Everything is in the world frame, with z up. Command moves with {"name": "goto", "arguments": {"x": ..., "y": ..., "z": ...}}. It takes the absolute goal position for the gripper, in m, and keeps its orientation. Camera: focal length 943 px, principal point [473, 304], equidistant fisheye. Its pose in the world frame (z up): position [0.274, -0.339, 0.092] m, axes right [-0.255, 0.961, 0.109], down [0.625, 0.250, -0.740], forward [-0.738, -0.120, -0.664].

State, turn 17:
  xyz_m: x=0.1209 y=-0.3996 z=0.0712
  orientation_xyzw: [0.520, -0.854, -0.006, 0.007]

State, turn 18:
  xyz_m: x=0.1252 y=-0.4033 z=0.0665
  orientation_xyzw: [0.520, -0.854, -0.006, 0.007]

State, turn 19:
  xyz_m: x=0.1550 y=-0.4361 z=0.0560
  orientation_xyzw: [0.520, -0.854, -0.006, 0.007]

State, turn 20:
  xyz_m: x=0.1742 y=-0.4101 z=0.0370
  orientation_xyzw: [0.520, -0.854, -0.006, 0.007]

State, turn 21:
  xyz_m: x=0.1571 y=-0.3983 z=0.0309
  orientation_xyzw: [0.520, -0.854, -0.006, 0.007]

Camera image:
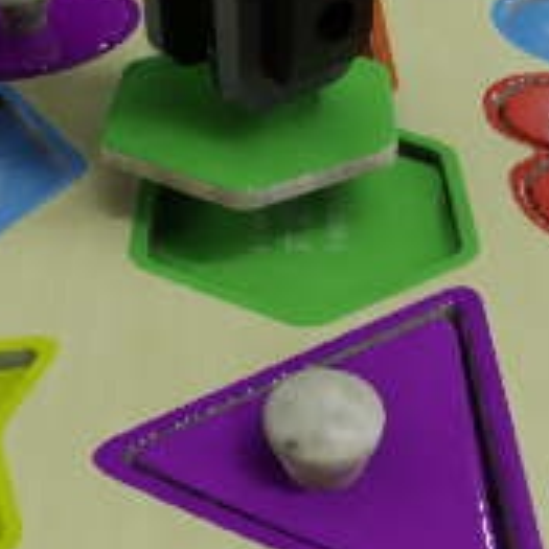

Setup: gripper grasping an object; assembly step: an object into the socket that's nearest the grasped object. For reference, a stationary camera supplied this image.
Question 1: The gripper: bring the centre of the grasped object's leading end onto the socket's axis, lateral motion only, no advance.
{"name": "goto", "arguments": {"x": 0.1628, "y": -0.3873, "z": 0.0309}}

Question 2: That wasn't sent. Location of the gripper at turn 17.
x=0.1209 y=-0.3996 z=0.0712

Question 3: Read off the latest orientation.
[0.520, -0.854, -0.006, 0.007]

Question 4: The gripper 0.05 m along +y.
{"name": "goto", "arguments": {"x": 0.1571, "y": -0.3483, "z": 0.0309}}
